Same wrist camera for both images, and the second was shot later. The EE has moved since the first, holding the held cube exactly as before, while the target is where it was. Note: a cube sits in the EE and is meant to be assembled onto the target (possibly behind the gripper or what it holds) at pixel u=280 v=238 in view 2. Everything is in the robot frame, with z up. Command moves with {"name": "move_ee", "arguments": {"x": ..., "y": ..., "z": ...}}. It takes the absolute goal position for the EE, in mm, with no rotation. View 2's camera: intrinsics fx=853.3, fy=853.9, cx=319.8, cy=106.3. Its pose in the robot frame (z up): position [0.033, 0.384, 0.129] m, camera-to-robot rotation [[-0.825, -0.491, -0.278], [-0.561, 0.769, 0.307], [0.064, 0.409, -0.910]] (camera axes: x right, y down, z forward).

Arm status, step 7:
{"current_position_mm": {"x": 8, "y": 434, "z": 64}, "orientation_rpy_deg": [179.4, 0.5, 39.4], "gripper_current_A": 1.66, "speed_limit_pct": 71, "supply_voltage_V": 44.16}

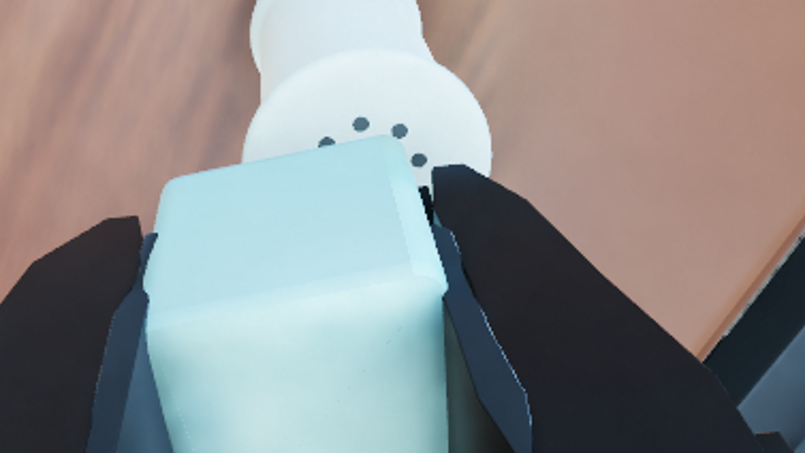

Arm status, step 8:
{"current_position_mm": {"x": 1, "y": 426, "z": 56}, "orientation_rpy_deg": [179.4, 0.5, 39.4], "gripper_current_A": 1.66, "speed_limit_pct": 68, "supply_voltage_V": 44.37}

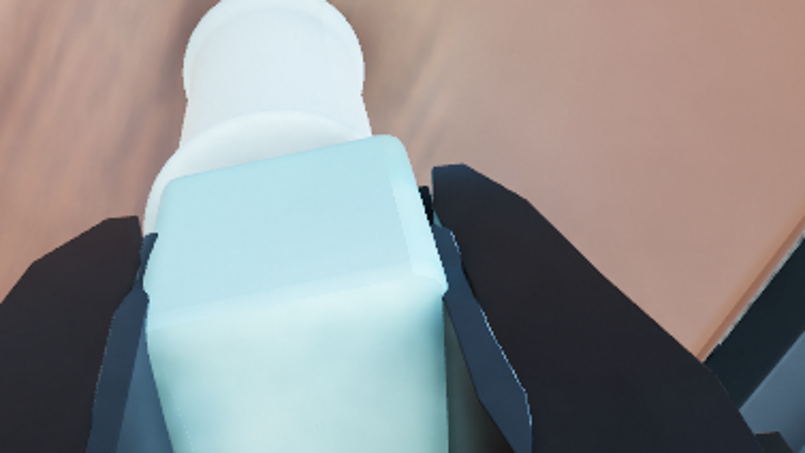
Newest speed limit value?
68%
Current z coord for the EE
56 mm
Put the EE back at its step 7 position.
{"name": "move_ee", "arguments": {"x": 8, "y": 434, "z": 64}}
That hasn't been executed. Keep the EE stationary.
{"name": "move_ee", "arguments": {"x": 1, "y": 426, "z": 56}}
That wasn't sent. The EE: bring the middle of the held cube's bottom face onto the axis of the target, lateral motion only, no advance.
{"name": "move_ee", "arguments": {"x": 3, "y": 427, "z": 56}}
